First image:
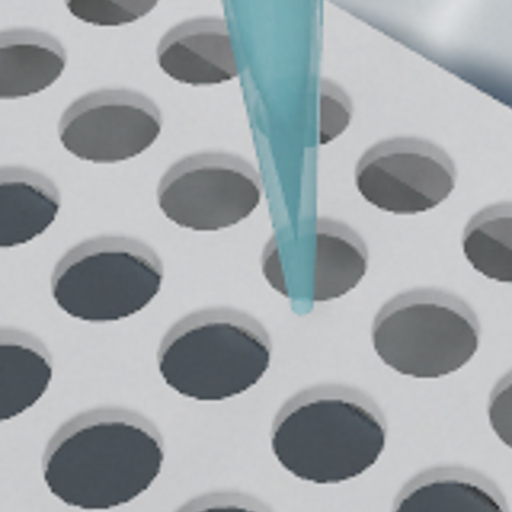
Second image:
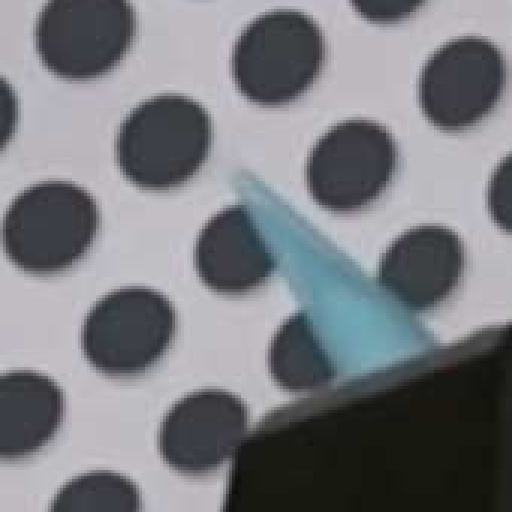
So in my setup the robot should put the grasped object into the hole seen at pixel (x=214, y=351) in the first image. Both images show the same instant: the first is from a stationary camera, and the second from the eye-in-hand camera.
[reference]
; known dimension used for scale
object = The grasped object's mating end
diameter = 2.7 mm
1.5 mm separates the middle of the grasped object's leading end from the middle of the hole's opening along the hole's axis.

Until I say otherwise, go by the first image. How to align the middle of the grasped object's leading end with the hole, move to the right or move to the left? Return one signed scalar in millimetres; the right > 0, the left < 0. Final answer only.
-6.1
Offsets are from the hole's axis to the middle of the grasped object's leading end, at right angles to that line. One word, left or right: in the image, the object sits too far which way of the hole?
right
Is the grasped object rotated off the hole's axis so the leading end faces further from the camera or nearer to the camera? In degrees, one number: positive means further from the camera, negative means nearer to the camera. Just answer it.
+1
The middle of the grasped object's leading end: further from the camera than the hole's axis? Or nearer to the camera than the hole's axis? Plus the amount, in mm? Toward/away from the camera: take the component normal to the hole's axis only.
Further, 2.3 mm
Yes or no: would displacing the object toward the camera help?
Yes
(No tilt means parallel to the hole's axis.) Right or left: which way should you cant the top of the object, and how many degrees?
Right, 3 degrees
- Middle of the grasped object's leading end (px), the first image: (302, 306)
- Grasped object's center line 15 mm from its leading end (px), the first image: (290, 169)
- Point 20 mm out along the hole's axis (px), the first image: (208, 159)
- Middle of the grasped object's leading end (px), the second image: (239, 176)
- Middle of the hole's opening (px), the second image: (243, 252)
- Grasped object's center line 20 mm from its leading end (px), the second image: (324, 278)
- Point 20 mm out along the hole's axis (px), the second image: (325, 342)
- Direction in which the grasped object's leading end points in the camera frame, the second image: [-0.28, -0.38, 0.88]
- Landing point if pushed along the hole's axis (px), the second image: (234, 170)
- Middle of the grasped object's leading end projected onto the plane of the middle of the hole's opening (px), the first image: (302, 319)
